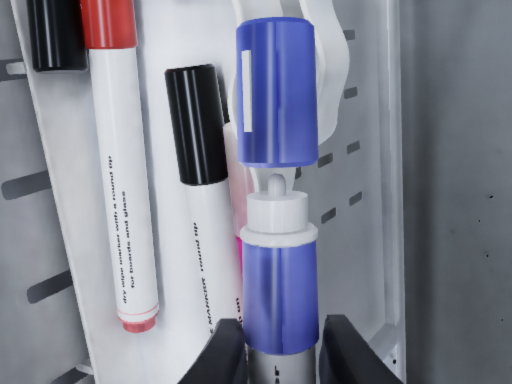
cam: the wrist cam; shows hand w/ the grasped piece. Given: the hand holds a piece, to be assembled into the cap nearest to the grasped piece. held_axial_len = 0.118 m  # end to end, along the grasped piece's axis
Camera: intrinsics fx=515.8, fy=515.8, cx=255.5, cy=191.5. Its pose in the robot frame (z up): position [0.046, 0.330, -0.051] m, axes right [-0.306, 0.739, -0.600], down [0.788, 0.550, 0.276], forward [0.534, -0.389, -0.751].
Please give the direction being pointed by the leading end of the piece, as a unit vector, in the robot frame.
[-0.86, -0.50, -0.13]
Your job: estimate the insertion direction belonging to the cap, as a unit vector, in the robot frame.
[-0.84, -0.51, -0.15]
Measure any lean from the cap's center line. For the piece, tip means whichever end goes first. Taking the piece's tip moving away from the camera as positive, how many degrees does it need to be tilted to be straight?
2°
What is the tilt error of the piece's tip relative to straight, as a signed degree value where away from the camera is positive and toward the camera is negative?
-2°
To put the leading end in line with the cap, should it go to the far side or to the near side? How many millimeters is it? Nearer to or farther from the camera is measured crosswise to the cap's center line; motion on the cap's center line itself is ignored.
Unclear from this view: probably between 5.0 mm to the near side and 6.0 mm to the far side. A closer look or another angle would help.
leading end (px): (276, 173)
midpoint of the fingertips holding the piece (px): (282, 349)
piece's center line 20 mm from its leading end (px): (278, 261)
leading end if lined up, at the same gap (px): (278, 173)
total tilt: 2°
